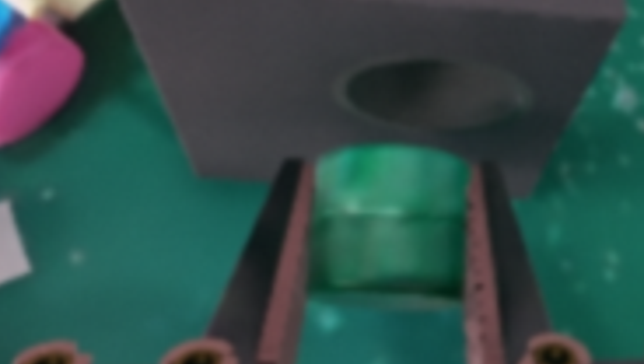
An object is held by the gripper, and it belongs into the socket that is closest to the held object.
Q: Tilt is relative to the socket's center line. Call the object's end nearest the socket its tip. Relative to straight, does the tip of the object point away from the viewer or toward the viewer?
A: toward
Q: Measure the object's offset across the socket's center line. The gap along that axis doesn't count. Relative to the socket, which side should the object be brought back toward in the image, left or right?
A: Right
